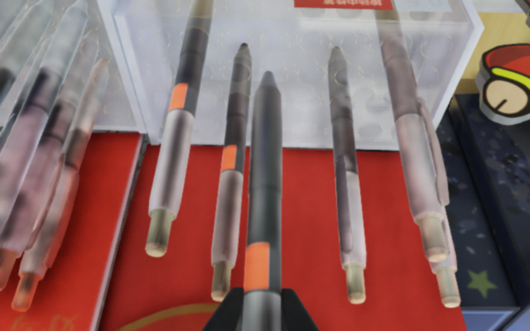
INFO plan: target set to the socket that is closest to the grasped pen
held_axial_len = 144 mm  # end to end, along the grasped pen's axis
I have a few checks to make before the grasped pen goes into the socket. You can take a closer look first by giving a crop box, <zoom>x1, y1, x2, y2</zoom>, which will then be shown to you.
<zoom>190, 0, 330, 140</zoom>
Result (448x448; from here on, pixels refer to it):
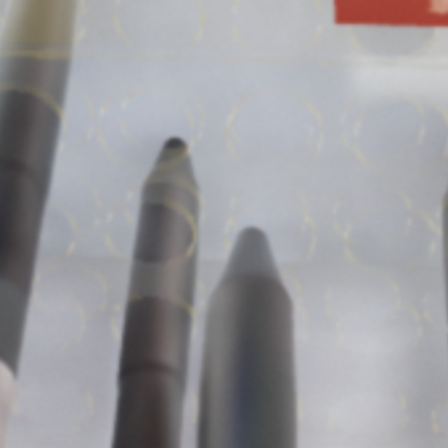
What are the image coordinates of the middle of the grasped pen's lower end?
(251, 233)
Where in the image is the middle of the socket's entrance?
(274, 137)
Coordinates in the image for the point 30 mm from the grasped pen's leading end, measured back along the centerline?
(247, 414)
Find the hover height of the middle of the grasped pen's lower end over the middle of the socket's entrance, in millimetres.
23.5 mm
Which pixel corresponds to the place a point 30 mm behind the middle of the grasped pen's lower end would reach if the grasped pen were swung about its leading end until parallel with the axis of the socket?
(246, 409)
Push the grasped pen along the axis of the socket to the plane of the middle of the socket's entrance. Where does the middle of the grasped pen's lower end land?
(255, 121)
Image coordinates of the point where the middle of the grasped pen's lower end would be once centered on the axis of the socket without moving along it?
(273, 249)
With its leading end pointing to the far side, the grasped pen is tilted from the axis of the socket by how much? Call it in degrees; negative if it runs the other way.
-1
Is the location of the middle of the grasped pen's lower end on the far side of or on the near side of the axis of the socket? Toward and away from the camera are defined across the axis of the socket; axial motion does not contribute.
near side
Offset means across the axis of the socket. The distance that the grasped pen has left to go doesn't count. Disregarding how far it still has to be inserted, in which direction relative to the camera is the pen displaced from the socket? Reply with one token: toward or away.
toward
